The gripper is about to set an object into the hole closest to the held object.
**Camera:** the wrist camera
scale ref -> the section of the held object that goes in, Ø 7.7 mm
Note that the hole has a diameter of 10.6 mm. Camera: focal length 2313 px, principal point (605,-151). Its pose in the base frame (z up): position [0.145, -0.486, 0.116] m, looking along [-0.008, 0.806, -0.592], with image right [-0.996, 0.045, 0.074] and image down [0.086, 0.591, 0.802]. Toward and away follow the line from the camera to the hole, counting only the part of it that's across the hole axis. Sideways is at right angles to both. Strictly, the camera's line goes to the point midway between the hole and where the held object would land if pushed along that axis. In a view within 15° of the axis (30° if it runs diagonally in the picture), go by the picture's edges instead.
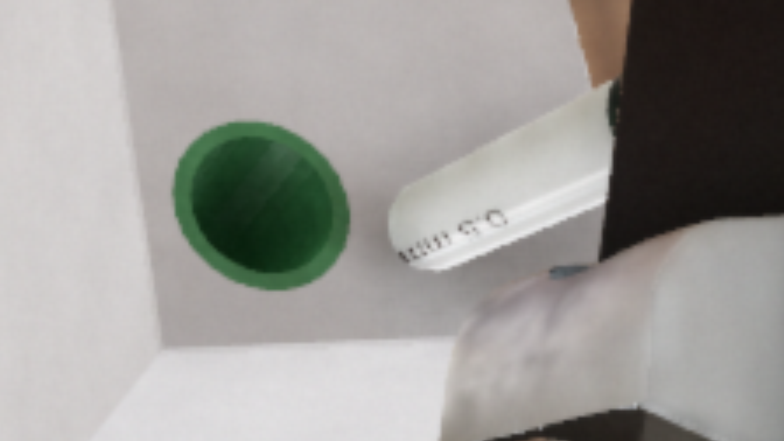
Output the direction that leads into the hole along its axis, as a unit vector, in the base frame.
[0.50, 0.87, 0.00]
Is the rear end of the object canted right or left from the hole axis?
right
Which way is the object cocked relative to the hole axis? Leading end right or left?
left
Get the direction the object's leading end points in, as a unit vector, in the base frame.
[0.74, 0.67, -0.06]
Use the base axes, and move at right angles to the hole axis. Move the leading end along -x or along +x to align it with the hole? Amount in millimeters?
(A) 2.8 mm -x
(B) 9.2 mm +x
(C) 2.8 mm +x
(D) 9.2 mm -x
B
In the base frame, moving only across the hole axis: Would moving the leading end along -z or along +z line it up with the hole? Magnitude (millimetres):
-z, 1.5 mm
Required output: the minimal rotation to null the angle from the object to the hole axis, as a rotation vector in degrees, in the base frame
[3, -2, 18]
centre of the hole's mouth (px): (262,203)
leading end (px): (410,234)
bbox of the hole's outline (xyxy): [190, 137, 333, 273]
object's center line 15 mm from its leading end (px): (557,166)
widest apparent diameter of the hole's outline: 150 px
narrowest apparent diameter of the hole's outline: 126 px
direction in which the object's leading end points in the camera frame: [-0.71, 0.41, 0.57]
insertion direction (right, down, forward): [-0.46, 0.56, 0.69]
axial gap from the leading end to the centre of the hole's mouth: 1.7 mm
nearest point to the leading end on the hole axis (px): (271,193)
